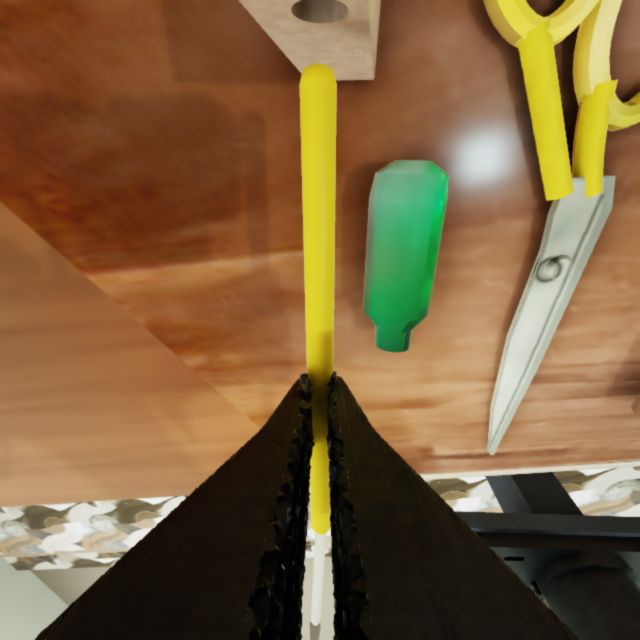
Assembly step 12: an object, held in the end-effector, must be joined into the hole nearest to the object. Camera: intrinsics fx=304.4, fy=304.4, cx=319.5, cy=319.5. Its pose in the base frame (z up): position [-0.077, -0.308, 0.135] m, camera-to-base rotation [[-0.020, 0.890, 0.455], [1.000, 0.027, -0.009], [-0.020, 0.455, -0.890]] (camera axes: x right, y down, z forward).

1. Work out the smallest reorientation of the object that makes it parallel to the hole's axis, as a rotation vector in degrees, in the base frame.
[0, 5, -1]
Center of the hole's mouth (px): [320, 11]

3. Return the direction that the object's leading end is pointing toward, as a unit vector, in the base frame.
[-1.00, -0.02, -0.09]

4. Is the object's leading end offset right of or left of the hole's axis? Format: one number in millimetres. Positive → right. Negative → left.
-0.3
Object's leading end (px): [318, 67]

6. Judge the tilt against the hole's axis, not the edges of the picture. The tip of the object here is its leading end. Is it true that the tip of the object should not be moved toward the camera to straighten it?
No

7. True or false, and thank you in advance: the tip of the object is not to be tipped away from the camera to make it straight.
True
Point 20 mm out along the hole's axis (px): [318, 132]

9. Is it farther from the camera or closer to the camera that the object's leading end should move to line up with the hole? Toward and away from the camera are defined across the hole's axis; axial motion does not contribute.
Closer

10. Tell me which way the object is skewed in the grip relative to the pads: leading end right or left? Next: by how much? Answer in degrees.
Right, 0.7°
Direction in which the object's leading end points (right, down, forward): [0.01, -0.93, -0.37]
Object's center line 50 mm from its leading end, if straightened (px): [315, 288]
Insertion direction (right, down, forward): [0.02, -0.89, -0.46]
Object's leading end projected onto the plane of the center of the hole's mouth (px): [318, 16]

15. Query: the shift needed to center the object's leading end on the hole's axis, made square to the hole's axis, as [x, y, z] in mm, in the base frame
[0.0, 0.3, 2.1]

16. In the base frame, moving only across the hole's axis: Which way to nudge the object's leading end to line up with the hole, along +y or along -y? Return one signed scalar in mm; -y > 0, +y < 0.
-0.3
